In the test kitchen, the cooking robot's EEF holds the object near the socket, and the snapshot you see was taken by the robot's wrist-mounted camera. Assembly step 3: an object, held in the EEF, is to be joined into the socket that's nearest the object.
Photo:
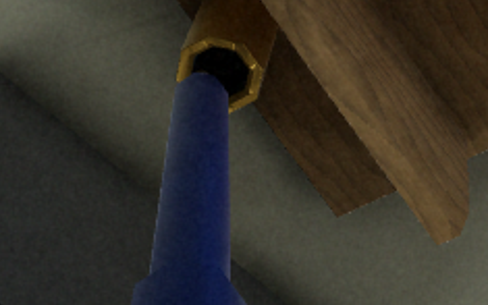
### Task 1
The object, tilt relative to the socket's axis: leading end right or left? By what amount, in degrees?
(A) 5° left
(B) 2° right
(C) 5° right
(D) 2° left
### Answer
A
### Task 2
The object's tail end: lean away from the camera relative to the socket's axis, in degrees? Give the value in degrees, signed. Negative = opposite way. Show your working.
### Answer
Leading end at (201, 76)
50 mm back along its center line: (195, 167)
If it were straight, that would be at (143, 230)
The difference has a component of 69.1 px toward the camera
At about 4.98 px/mm, that's 69.1 / 4.98 = 13.9 mm
Its tail end leans asin(13.9 / 50) = 16° that way, so its leading end points away from the camera
Answer: -16
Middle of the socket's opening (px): (218, 75)
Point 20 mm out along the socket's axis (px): (199, 129)
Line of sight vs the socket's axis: 32°
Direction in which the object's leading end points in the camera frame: [0.01, -0.18, 0.98]
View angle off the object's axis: 17°
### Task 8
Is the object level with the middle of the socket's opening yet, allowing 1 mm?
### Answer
Yes
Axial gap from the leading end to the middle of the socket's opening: 0.7 mm
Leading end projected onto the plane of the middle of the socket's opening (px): (202, 74)
